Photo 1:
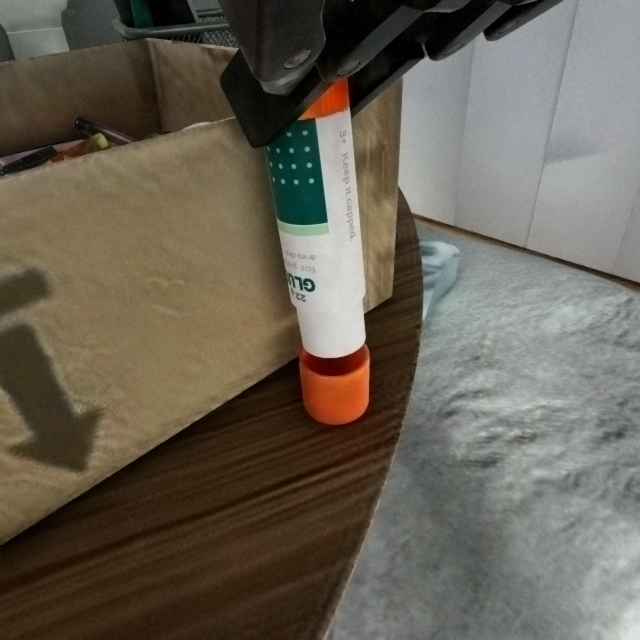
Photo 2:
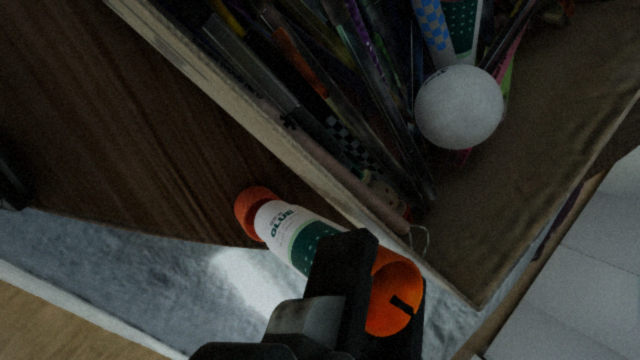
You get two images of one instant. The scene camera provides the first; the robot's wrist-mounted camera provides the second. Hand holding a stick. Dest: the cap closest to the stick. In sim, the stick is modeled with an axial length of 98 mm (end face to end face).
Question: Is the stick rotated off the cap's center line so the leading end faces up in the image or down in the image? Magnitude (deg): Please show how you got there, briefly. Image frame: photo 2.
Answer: Leading end at x=274, y=221
50 mm back along its center line: x=319, y=250
If it were straight, that would be at x=310, y=259
The difference has a component of 7.9 px up in the image
At about 2.17 px/mm, that's 7.9 / 2.17 = 3.6 mm
Its rear end leans asin(3.6 / 50) = 4° that way, so its leading end points down in the image
Answer: Down, 4 deg
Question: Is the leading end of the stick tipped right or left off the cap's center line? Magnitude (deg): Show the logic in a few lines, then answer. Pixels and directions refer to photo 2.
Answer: Leading end at x=274, y=221
50 mm back along its center line: x=319, y=250
If it were straight, that would be at x=310, y=259
The difference has a component of 8.7 px right
At about 2.21 px/mm, that's 8.7 / 2.21 = 3.9 mm
Its rear end leans asin(3.9 / 50) = 4° that way, so its leading end points left
Answer: Left, 4 deg
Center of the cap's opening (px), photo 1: x=333, y=354
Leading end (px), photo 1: x=334, y=339
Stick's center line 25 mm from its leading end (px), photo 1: x=326, y=279
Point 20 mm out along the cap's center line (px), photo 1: x=331, y=310
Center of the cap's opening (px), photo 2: x=266, y=219
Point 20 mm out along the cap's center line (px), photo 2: x=278, y=232
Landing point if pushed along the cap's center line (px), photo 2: x=272, y=218
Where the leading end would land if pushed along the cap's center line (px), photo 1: x=334, y=348
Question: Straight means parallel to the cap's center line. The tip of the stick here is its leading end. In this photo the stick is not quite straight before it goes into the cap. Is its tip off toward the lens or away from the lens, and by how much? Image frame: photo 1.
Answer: Toward the lens, 5°
